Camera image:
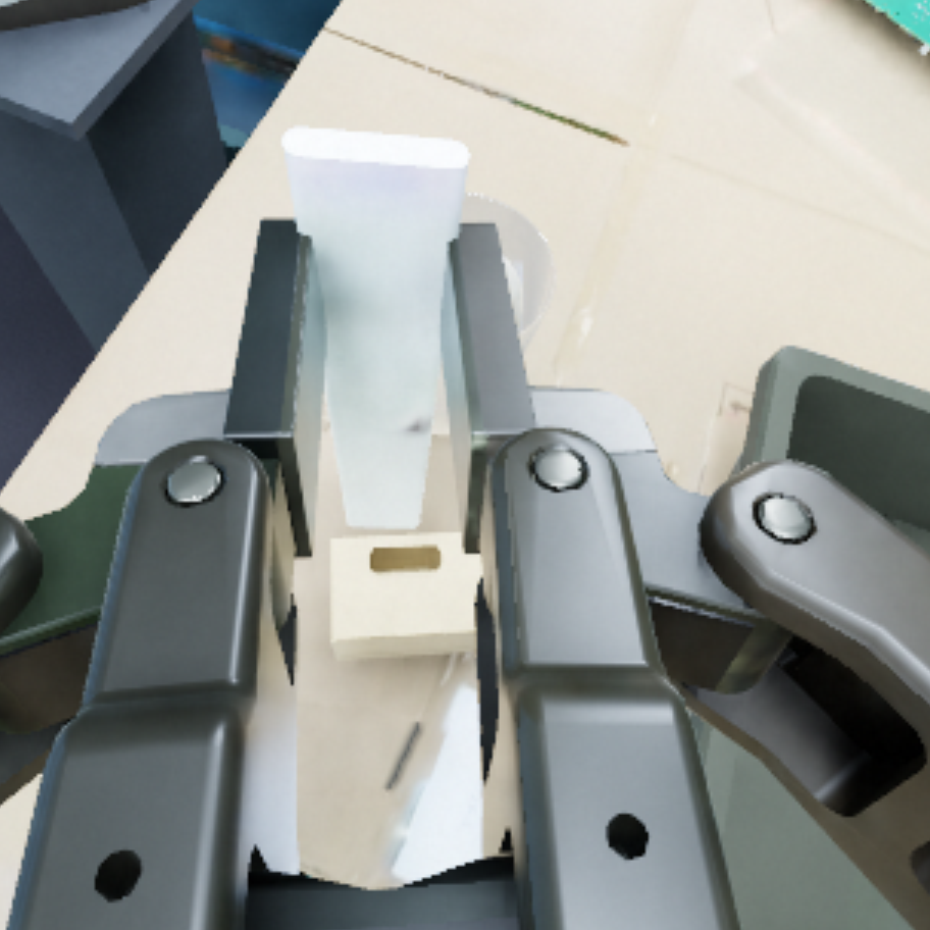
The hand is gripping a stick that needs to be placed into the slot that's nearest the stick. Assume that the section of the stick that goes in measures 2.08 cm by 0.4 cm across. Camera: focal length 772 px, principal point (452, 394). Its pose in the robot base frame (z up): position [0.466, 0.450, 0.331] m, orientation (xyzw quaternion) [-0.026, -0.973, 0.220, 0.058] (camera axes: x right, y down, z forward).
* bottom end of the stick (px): (383, 521)
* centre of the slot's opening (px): (405, 559)
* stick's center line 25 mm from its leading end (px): (383, 494)
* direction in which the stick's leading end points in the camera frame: [-0.09, 0.42, 0.90]
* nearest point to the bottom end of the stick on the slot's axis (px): (415, 508)
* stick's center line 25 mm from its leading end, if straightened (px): (385, 493)
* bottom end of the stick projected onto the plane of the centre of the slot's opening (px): (379, 570)
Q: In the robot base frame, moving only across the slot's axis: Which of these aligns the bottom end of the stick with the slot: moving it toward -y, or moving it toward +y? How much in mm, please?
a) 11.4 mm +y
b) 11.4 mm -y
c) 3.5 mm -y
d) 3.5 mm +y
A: c
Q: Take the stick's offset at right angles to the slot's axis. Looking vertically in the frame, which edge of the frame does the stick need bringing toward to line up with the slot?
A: The top edge
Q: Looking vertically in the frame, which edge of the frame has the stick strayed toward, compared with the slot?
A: The bottom edge
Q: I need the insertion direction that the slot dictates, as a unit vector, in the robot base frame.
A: [0.00, 0.00, -1.00]
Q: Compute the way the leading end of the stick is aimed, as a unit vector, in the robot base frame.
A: [-0.02, -0.01, -1.00]
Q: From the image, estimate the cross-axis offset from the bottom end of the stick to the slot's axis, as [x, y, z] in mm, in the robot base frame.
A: [-9.4, -3.5, 0.0]
